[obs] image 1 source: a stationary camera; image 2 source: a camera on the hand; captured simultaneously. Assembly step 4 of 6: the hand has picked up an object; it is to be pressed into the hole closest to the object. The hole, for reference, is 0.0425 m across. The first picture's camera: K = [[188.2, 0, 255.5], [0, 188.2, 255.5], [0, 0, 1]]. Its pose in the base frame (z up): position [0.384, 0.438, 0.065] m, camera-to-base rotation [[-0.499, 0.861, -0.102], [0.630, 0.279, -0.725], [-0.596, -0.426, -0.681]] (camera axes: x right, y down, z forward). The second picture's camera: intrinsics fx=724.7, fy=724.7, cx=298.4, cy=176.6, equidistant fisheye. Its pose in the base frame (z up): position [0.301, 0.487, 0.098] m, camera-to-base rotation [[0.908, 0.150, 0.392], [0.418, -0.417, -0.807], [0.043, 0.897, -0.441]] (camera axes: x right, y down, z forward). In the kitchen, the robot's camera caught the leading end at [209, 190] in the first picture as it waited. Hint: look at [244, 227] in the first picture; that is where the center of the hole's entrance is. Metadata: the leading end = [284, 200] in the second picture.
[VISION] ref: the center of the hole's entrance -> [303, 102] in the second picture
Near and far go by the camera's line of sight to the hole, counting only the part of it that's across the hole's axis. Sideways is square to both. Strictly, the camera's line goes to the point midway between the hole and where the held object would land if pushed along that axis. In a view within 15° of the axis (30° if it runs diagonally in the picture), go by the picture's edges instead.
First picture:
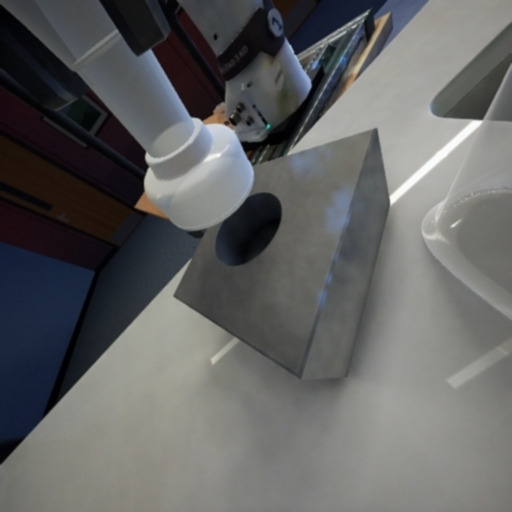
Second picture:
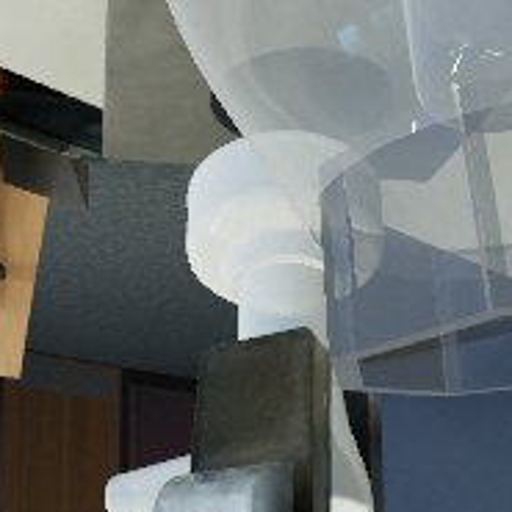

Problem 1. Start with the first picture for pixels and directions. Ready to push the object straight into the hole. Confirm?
No. Tilt the object's back end 11 deg down in the image and 13 deg away from the camera, pivoting on its leading end. Shift the object 2.3 mm down in the image and 5.1 mm towards the camera. Then slide it straight in.
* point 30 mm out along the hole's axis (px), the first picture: [196, 187]
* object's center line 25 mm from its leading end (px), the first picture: [168, 134]
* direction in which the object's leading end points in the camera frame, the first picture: [0.34, 0.45, 0.83]
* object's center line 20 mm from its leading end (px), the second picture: [286, 276]
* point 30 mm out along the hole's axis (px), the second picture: [309, 224]
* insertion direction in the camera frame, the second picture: [-0.04, -0.90, 0.44]
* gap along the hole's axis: 23.1 mm
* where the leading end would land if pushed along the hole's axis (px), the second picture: [281, 108]
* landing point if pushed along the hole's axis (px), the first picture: [243, 220]
